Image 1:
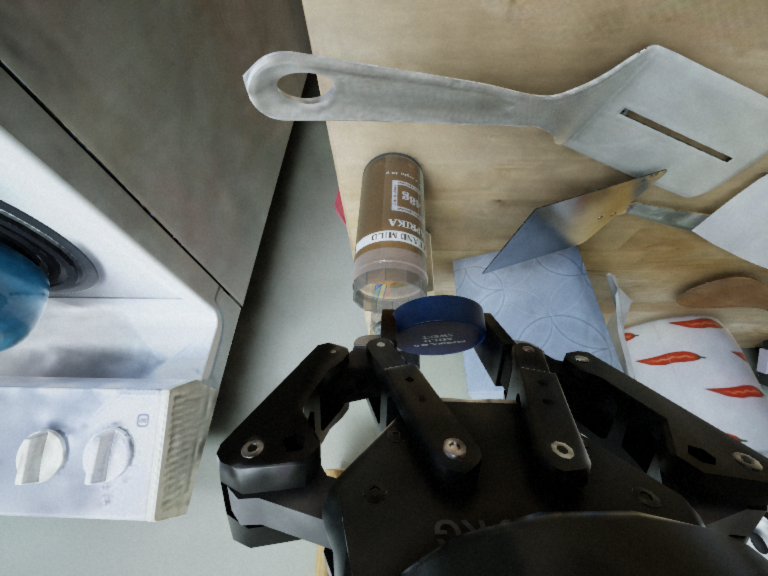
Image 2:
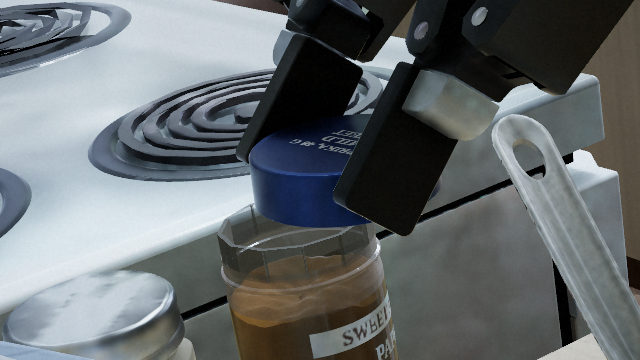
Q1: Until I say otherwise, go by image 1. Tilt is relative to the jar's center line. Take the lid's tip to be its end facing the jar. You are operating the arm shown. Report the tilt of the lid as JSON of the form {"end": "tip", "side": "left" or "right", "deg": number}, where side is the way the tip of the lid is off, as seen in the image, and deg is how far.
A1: {"end": "tip", "side": "left", "deg": 2}
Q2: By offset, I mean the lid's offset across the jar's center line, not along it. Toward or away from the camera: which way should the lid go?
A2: Away from the camera
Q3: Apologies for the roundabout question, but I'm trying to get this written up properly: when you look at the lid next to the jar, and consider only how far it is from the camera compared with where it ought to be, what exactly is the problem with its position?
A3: It's too close to the camera
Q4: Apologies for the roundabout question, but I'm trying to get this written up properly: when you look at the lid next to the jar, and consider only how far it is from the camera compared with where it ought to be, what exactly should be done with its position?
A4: Move it farther from the camera
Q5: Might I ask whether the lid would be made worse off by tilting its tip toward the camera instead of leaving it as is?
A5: No
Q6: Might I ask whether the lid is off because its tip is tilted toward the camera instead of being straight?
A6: No
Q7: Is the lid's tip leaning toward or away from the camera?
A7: It's leaning away from the camera.
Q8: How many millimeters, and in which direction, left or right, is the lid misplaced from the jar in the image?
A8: 25.6 mm, right
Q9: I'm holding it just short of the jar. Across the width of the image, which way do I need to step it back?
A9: To the left.
